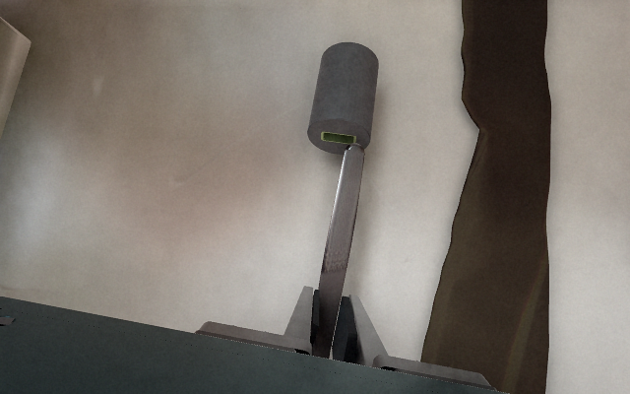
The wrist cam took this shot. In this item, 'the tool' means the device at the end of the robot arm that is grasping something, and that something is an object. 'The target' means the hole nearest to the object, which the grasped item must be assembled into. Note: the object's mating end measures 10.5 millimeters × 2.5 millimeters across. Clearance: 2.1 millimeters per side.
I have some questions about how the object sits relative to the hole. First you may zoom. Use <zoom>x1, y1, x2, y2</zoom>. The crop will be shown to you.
<zoom>280, 120, 400, 240</zoom>
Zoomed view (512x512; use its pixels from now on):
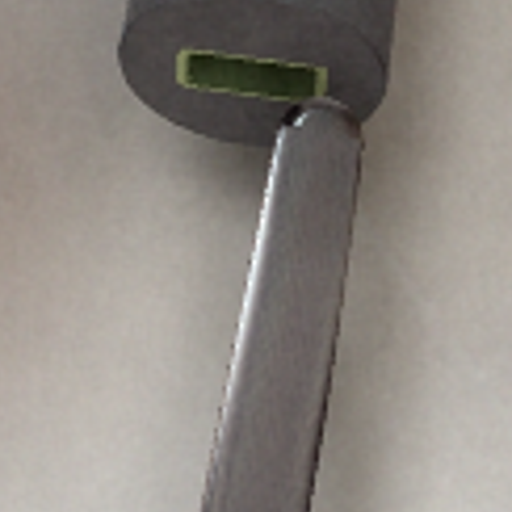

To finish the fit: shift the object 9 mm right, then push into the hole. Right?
Not yet. That move goes the wrong way. Tilt the object's tail end 9° closer to the camera, pivoting on its leading end. Roll it 2° counterclockwise, as seen from its tail end. Shift the object 9 mm left. Then slide it straight in.

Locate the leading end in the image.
(326, 97)

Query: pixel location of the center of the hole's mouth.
(251, 77)

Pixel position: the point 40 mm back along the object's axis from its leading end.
(270, 448)

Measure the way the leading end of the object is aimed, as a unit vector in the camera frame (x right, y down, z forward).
[0.17, -0.95, 0.26]

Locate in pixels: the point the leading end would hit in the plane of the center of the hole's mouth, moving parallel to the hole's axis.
(327, 87)
